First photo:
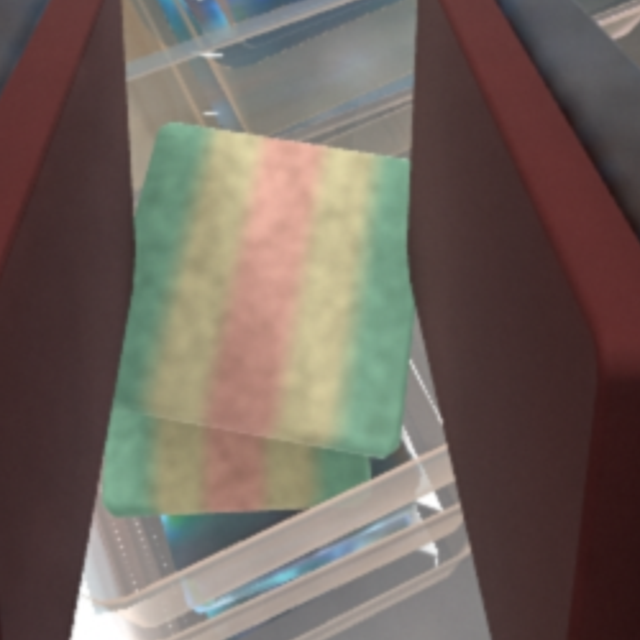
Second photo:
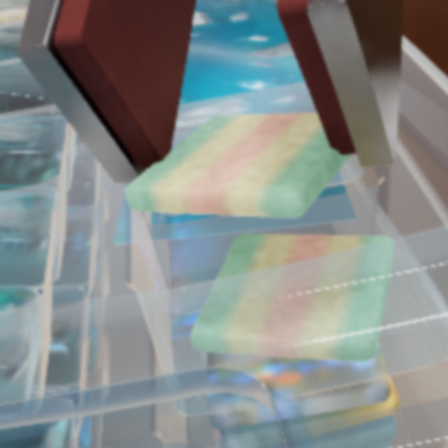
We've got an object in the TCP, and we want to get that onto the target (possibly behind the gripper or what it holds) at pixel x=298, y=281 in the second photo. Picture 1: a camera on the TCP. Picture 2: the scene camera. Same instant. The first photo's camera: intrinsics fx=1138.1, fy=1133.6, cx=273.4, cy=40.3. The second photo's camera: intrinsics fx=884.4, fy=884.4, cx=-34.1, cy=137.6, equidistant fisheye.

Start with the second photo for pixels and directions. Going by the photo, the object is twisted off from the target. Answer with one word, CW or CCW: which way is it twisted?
CW

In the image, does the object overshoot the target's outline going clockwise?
Yes.

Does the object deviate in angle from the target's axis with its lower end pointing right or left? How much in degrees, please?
3° right

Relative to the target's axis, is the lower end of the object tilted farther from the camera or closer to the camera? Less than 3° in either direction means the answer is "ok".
closer

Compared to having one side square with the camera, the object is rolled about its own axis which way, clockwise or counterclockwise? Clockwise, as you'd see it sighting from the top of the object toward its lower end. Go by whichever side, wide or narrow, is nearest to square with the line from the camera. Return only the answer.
clockwise

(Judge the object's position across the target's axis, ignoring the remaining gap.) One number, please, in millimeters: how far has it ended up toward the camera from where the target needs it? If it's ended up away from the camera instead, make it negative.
-1.1 mm

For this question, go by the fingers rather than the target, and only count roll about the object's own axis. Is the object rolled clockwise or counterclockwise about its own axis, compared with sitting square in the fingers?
clockwise
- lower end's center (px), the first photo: (269, 285)
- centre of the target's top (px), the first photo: (234, 367)
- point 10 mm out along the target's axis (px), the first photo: (221, 313)
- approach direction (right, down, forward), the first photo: [0.07, 0.63, 0.78]
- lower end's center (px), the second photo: (253, 172)
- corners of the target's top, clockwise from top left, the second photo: (235, 230), (395, 232), (375, 344), (186, 333)
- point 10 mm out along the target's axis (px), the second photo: (291, 206)
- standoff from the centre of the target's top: 14.2 mm
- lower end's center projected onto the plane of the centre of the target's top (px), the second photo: (266, 279)
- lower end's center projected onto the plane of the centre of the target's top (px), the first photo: (281, 365)

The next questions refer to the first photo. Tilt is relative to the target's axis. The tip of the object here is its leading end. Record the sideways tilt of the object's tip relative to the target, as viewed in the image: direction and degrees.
Left, 4°

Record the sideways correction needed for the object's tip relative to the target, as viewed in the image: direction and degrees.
Right, 4°
